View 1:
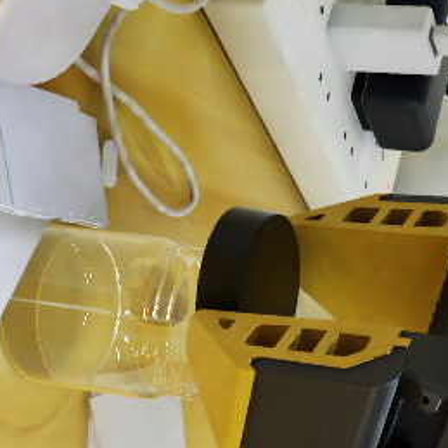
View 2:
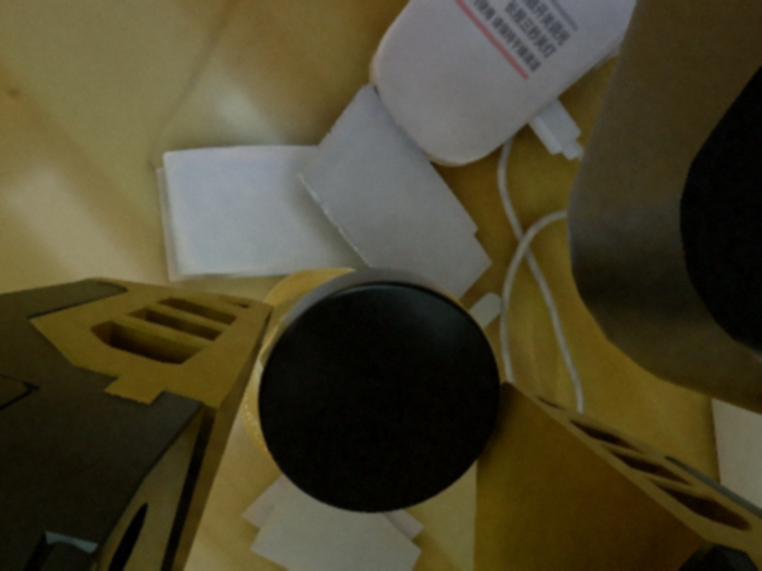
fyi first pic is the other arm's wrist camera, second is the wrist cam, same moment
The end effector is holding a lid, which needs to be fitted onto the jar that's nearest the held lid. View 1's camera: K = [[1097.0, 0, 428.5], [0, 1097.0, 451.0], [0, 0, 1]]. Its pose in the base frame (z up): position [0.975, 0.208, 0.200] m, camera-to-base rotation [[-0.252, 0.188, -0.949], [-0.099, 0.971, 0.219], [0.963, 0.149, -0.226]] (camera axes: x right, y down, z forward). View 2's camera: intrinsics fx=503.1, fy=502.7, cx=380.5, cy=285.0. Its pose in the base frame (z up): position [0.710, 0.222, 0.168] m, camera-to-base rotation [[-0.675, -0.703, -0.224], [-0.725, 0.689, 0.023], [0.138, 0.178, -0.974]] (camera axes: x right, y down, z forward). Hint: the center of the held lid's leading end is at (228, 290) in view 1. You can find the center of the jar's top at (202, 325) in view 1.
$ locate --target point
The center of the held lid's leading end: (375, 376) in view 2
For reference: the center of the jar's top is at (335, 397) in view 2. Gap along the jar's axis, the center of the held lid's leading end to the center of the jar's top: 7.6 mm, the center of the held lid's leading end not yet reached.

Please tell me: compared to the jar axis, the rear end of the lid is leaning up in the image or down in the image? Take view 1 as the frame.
Down
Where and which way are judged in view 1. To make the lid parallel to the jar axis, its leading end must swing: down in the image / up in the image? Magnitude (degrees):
Down, 2.8°
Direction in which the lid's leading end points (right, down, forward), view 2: [-0.11, -0.22, 0.97]
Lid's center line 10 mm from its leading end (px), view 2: (380, 396)
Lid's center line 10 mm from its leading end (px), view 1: (259, 295)
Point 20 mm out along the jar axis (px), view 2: (340, 436)
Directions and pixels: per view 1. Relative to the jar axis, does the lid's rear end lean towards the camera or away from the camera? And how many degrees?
Away, 1.3°
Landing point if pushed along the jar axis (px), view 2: (371, 365)
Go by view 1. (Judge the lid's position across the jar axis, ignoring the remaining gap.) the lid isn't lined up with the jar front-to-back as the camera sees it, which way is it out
forward, toward the camera
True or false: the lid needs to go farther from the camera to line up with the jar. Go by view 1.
True
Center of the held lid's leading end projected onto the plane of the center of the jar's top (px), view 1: (204, 287)
